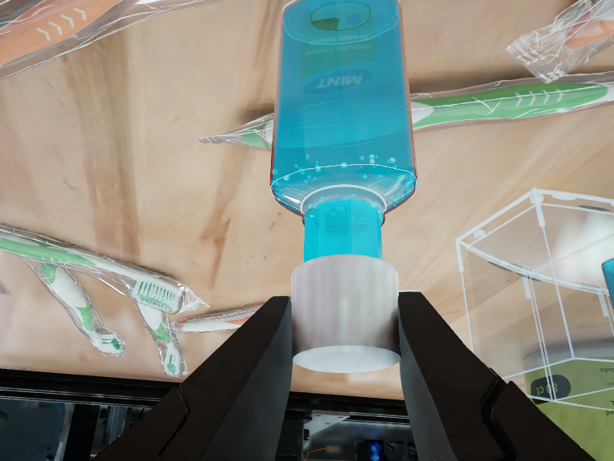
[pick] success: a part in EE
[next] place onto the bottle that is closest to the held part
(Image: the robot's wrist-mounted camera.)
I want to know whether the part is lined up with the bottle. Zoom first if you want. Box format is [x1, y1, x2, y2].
[270, 220, 440, 390]
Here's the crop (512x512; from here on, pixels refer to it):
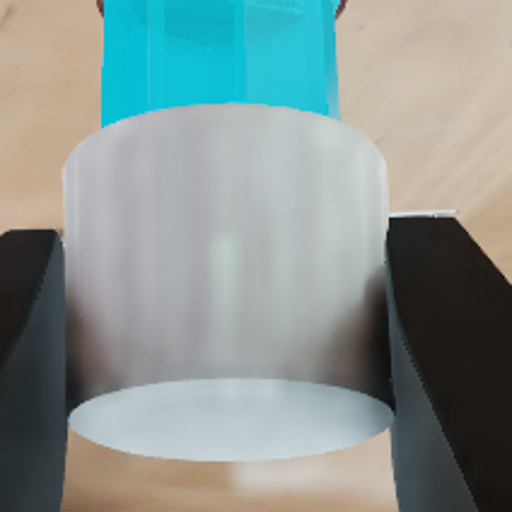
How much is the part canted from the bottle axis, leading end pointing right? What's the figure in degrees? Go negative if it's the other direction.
-1
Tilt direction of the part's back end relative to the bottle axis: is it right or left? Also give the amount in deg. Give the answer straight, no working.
Right, 1°
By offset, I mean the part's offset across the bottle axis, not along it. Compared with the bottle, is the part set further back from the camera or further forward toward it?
Further forward
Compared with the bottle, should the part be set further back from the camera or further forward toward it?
Further back
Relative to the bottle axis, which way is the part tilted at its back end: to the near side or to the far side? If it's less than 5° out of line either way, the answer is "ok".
ok
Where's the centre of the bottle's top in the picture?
(221, 154)
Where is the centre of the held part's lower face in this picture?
(223, 170)
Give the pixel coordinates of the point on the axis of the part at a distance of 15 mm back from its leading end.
(229, 377)
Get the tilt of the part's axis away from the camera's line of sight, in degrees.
67°
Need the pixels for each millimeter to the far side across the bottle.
5.6
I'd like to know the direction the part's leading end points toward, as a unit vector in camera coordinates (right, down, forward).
[0.01, -0.88, 0.47]
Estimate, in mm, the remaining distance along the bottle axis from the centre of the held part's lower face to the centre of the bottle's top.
2.4 mm
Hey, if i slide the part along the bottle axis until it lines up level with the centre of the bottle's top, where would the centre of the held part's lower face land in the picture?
(222, 140)
